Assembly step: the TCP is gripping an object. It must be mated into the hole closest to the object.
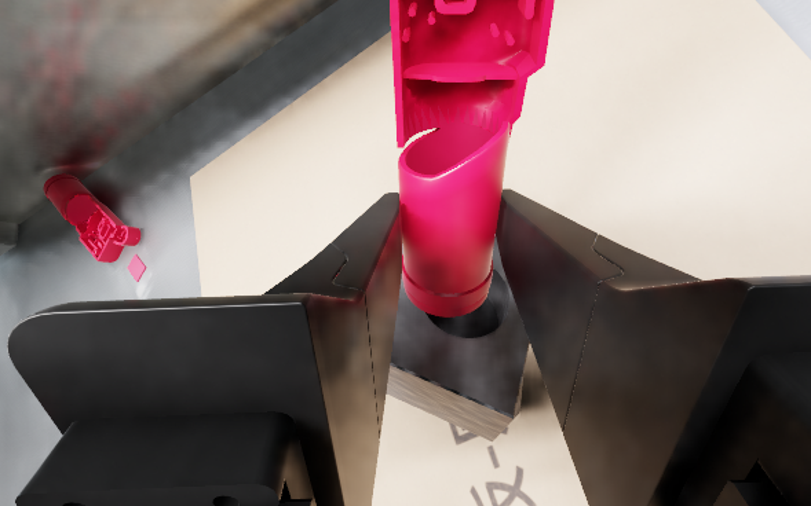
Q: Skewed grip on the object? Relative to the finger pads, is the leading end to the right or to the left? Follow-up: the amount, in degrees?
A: 0 deg

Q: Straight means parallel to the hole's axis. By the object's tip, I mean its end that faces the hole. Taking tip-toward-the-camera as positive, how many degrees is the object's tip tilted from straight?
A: 11 degrees

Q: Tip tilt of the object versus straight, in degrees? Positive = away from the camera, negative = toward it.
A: -11°

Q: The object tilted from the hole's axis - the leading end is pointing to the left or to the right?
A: Right

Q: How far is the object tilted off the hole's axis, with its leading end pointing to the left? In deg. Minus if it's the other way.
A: -6
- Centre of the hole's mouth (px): [464, 294]
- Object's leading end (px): [446, 283]
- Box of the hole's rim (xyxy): [420, 255, 509, 338]
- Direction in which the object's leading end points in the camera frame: [0.02, 0.81, 0.59]
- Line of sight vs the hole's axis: 29 deg
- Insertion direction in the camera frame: [-0.03, 0.66, 0.75]
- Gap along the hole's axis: 6 mm
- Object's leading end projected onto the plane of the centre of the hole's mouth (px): [444, 292]
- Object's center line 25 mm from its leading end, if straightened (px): [455, 236]
